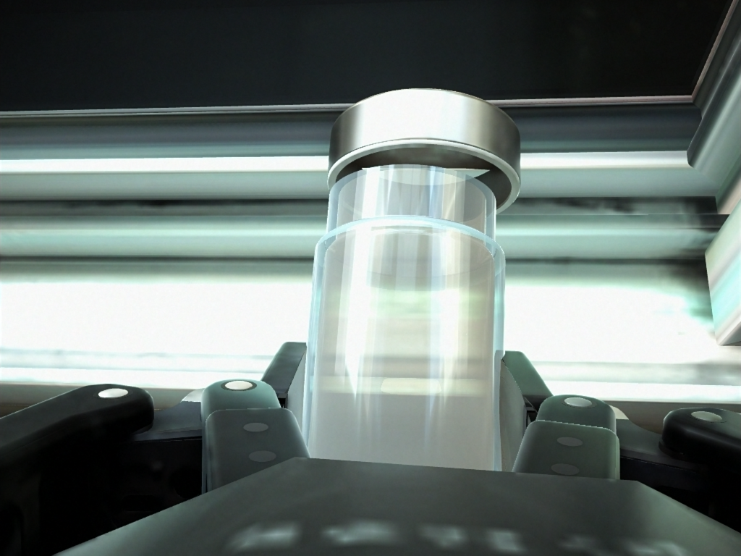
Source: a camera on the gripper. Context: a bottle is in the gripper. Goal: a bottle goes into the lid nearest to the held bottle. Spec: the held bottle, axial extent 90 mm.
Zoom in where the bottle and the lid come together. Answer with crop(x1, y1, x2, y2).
crop(280, 50, 720, 490)
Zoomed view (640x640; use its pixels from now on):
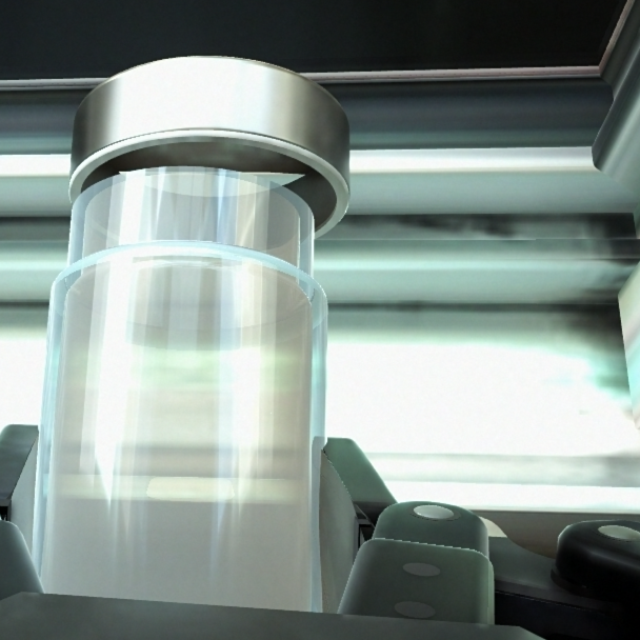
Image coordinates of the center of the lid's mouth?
(207, 203)
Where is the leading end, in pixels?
(192, 221)
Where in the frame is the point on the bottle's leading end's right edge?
(313, 225)
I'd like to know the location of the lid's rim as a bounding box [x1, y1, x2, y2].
[81, 140, 336, 254]
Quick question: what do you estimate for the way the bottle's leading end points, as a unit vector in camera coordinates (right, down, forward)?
[0.06, -0.94, 0.33]
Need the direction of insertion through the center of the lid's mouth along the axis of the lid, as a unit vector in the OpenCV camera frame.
[0.06, -0.94, 0.33]
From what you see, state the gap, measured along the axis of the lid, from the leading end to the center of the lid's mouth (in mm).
2.2
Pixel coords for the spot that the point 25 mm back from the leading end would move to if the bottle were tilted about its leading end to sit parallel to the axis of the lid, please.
(185, 370)
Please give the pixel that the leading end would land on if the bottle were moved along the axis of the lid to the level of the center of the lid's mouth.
(192, 208)
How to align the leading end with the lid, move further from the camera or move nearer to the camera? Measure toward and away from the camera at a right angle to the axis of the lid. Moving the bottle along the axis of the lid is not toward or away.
nearer
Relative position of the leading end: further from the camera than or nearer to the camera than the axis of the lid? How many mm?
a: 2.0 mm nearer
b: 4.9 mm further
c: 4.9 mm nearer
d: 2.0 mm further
d
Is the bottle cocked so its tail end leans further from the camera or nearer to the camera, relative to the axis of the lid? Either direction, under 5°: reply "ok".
ok
